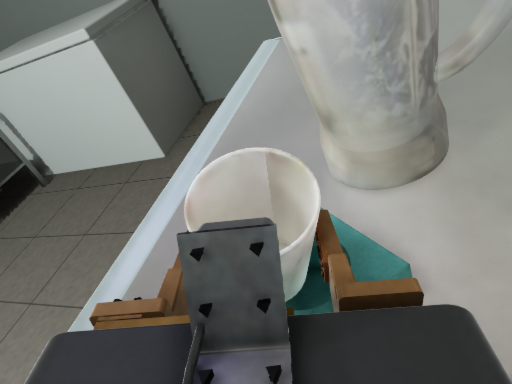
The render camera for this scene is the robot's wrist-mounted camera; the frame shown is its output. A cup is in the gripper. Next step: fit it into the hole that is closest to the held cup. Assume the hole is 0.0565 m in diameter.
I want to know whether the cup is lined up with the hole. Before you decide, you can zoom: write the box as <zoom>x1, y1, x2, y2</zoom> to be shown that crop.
<zoom>180, 124, 440, 384</zoom>
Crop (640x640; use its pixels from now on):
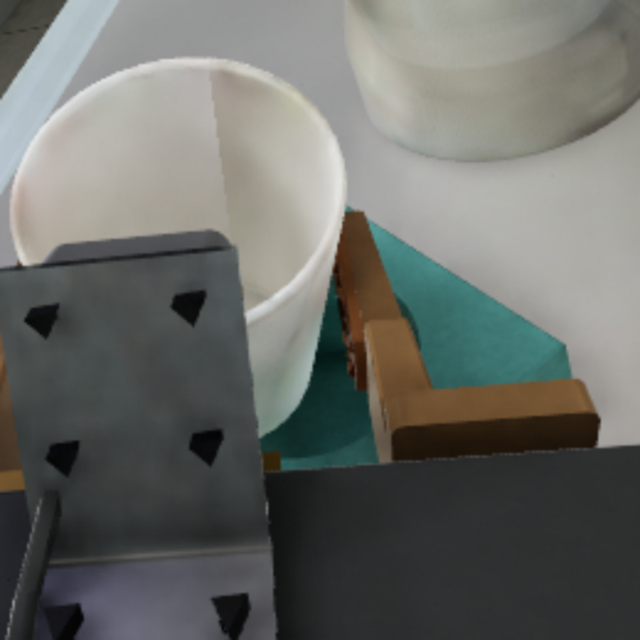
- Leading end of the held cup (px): (221, 359)
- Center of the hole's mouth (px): (304, 358)
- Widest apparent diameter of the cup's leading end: 181 px
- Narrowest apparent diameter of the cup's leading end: 167 px
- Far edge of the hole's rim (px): (266, 288)
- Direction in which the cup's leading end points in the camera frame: [0.14, 0.57, 0.81]
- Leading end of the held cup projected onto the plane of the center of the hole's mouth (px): (234, 382)

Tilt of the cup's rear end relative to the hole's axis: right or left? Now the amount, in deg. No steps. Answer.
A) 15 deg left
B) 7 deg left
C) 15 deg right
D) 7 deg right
D

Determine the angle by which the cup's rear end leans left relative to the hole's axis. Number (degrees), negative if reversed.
-7

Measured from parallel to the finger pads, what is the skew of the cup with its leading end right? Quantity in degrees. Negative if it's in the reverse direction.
0

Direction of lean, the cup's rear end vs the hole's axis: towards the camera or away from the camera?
Towards
